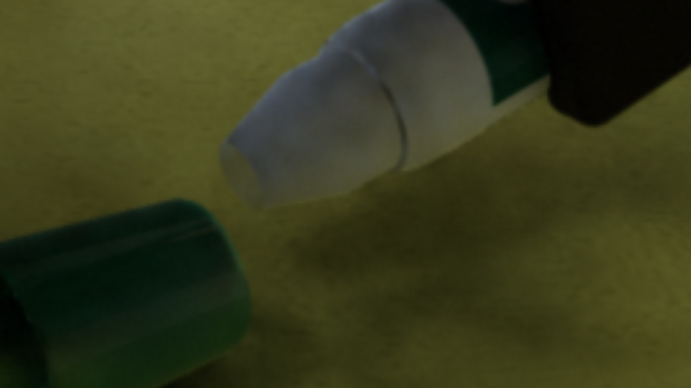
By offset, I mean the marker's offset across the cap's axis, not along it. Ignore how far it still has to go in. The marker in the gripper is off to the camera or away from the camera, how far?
Away from the camera, 6.8 mm.
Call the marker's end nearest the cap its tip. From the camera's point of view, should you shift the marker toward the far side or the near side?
The near side
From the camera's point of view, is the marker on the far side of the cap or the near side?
The far side
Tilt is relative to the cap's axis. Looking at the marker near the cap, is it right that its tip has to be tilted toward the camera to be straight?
Yes
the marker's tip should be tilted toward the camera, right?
yes
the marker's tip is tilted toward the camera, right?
no
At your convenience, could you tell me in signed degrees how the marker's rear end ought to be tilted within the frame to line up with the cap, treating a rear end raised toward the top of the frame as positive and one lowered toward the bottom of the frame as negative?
-10°
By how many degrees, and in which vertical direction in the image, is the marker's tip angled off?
10° down
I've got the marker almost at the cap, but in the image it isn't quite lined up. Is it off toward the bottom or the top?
top
